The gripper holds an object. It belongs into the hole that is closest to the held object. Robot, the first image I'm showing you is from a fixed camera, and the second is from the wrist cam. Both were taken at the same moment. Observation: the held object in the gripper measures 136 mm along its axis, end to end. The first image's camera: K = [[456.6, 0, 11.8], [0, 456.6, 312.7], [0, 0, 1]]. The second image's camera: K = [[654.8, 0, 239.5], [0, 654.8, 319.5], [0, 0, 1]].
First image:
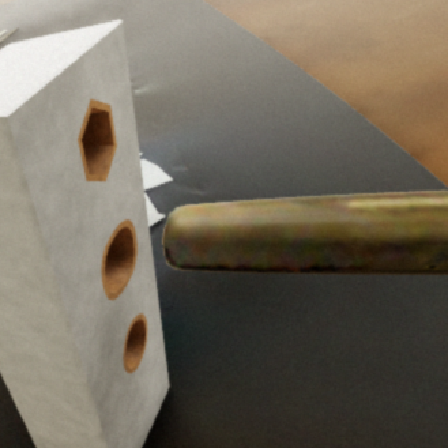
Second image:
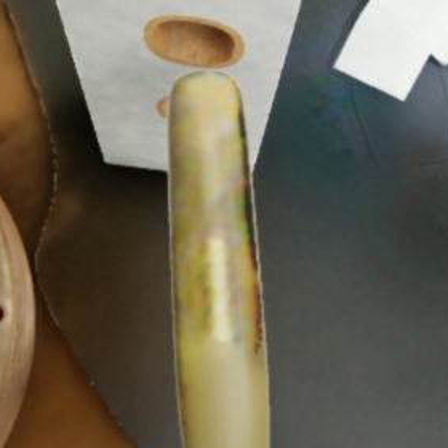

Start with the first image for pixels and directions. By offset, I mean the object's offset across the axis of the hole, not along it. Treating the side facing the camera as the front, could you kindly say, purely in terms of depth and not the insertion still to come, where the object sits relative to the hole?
In front of it
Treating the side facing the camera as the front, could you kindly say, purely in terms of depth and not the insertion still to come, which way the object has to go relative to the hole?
Toward the back
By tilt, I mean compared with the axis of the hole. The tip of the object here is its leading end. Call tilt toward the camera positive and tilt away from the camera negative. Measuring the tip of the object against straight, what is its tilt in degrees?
+7.4°
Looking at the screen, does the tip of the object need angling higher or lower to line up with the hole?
Higher
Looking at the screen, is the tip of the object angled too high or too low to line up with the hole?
Too low
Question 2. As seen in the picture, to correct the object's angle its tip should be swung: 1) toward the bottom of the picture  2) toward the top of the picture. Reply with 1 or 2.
2
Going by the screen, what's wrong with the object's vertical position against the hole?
It's high
